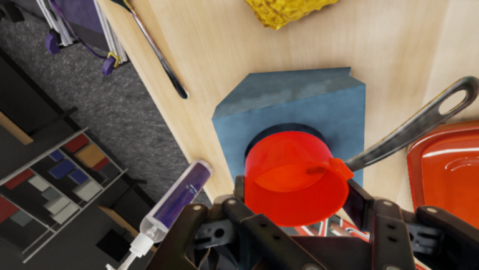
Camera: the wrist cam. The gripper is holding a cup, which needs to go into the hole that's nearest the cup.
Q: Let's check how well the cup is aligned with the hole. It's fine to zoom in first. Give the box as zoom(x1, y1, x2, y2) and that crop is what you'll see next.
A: zoom(220, 80, 370, 230)
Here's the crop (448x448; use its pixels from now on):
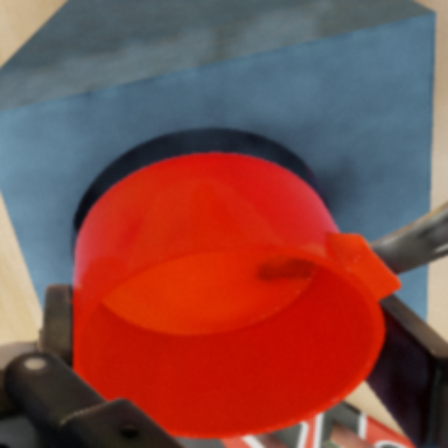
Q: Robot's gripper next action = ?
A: Tilt the cup's tail end 3° right and 7° to the near side, pivoting on its leading end. Then slide it straight in.
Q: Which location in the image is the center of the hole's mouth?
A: (198, 244)
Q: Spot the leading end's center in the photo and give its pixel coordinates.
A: (199, 251)
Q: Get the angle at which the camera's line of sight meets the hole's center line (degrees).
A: 37
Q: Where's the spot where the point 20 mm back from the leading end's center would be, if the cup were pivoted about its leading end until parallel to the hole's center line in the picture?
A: (213, 298)
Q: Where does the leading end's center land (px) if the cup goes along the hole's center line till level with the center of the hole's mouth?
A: (197, 241)
